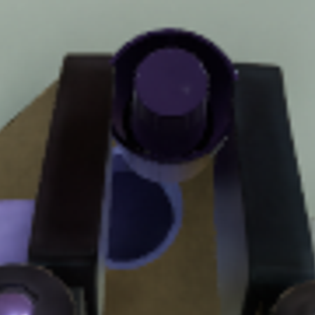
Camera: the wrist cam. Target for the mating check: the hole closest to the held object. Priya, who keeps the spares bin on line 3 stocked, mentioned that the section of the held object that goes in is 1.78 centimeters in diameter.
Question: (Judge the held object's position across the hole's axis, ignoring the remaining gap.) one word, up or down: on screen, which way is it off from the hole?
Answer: up
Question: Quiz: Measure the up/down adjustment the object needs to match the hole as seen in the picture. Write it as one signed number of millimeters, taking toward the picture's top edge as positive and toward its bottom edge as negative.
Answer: -9.3 mm
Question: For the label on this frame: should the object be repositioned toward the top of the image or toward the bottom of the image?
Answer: Bottom
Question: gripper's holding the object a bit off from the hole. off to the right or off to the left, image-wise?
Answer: to the right
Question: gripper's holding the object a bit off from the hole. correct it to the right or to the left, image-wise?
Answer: to the left
